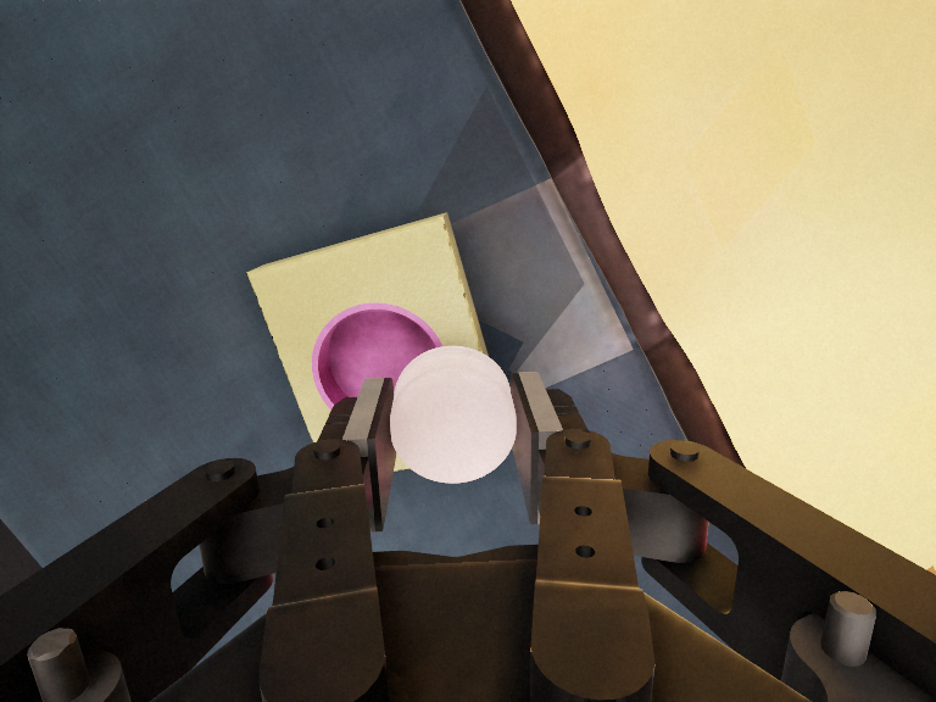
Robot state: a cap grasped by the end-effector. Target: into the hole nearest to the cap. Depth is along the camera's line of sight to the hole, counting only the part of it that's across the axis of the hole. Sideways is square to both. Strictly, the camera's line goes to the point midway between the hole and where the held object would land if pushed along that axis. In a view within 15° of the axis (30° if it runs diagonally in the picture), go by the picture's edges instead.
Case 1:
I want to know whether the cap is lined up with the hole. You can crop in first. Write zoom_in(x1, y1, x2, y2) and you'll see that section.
zoom_in(250, 210, 650, 610)
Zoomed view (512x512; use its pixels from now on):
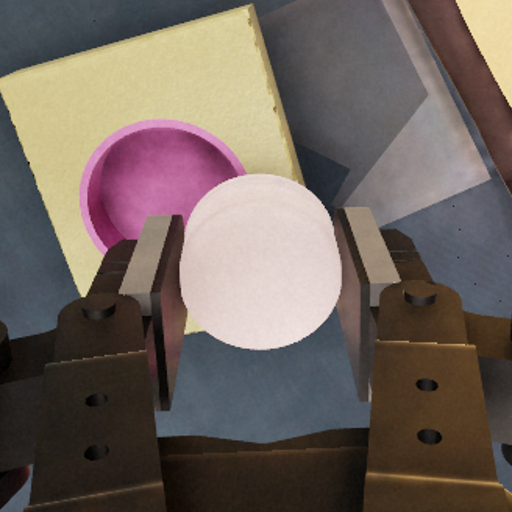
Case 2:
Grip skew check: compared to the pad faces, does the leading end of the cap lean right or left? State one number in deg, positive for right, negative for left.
0.0
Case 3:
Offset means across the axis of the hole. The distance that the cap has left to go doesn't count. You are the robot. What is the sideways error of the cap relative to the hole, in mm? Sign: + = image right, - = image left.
+22 mm
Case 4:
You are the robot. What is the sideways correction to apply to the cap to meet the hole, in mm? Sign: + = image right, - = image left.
-22 mm
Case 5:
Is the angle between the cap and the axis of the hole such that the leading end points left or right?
Left
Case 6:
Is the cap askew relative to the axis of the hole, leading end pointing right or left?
Left
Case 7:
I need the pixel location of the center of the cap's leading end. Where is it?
(259, 244)
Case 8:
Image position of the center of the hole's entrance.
(166, 205)
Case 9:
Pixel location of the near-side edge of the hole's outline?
(193, 133)
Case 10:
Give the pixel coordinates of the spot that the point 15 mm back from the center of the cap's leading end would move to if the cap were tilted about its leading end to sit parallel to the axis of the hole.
(253, 273)
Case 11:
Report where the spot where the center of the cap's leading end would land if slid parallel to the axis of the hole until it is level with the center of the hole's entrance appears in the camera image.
(261, 238)
